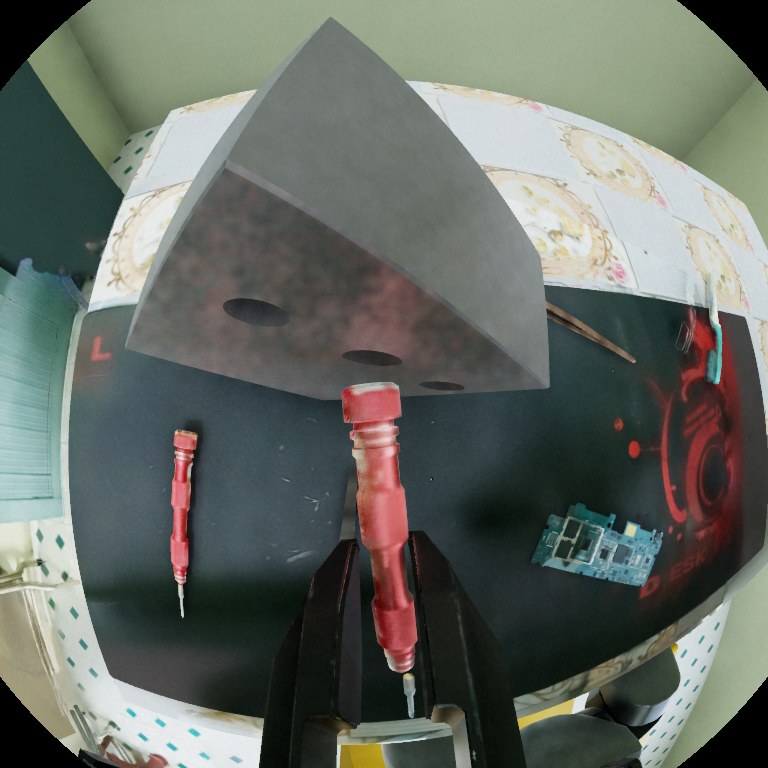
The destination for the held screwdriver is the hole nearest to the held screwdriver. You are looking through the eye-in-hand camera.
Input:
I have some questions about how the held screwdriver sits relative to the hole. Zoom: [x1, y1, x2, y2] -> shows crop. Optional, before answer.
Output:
[200, 280, 500, 580]
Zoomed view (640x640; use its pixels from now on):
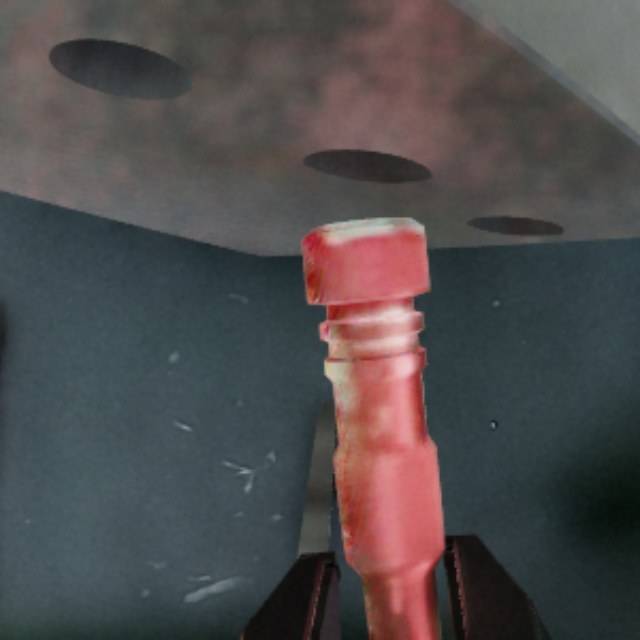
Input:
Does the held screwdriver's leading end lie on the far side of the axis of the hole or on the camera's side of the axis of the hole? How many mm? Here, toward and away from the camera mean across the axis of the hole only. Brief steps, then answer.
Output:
Leading end at (362, 223), hole at (367, 167)
Gap along the axis ≈ 7.5 mm
Pushed straight in, it lands at (368, 167)
Its miss has a component of 0.5 px towards the camera
Scale that way ≈ 2.11 px/mm
Offset = 0.5 / 2.11 = 0.2 mm
Answer: Camera's side, 0.2 mm
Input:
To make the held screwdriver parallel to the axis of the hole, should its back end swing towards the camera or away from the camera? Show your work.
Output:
If it were straight, the held screwdriver would be seen about 79° from end-on
It's seen about 84° from end-on
Its back end leans 84 - 79 = 5° away from the camera, so its leading end points towards the camera
Answer: Towards
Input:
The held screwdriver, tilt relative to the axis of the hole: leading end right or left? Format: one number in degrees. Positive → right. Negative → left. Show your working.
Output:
Leading end at (362, 223)
50 mm back along its center line: (402, 595)
If it were straight, that would be at (322, 609)
The difference has a component of 80.5 px right
At about 7.71 px/mm, that's 80.5 / 7.71 = 10.4 mm
Its back end leans asin(10.4 / 50) = 12° that way, so its leading end points left
Answer: -12
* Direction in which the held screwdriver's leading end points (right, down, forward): [-0.10, -0.99, 0.09]
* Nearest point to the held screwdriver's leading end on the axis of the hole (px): (361, 223)
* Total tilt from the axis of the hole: 13°
